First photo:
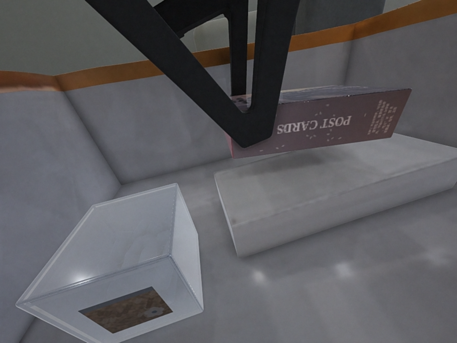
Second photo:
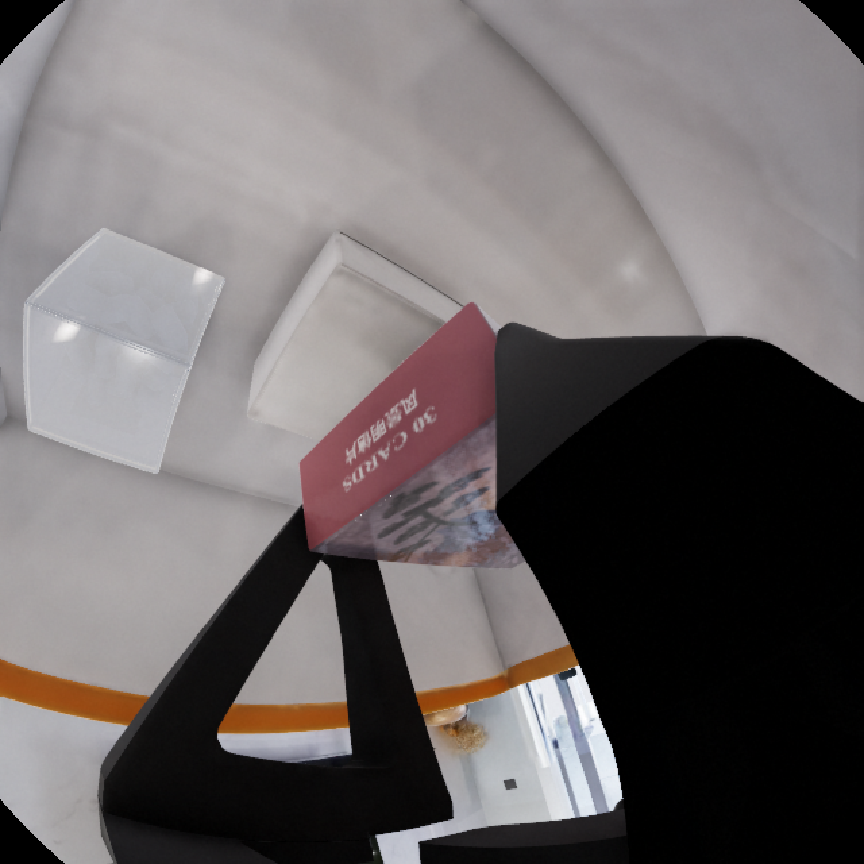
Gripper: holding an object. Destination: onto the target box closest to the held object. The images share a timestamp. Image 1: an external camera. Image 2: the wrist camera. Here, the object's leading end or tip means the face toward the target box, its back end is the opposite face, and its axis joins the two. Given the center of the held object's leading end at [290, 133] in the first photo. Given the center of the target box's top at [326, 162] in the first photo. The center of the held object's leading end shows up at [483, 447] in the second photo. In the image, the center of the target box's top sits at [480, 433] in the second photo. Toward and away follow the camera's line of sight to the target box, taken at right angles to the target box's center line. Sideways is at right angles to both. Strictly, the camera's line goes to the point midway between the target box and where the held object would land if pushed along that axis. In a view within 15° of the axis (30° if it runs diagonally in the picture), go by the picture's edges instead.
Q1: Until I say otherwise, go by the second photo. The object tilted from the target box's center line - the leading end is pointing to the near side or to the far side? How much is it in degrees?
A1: near side, 4°
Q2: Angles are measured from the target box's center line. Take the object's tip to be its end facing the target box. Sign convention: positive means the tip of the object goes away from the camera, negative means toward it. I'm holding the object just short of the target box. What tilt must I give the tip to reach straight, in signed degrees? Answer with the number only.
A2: 4
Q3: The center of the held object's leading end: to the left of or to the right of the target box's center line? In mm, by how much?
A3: left, 1 mm
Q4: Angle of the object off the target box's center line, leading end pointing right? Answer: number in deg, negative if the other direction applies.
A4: -1
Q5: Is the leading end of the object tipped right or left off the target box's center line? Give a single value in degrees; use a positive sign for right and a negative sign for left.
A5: -1
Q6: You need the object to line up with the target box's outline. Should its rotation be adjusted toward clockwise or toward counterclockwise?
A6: It should be adjusted toward counterclockwise.
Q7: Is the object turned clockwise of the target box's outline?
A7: Yes.
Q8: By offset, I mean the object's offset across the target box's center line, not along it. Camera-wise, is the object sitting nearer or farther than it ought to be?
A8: nearer
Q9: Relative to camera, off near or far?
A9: Near
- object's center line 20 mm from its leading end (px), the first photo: [294, 99]
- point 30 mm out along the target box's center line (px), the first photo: [333, 116]
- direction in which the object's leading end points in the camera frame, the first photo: [0.09, 0.86, 0.51]
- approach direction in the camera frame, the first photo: [0.17, 0.85, 0.50]
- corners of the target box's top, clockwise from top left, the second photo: [340, 260], [623, 442], [536, 506], [243, 418]
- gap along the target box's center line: 22 mm
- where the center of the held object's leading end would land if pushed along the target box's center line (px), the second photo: [461, 392]
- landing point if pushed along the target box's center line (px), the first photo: [289, 163]
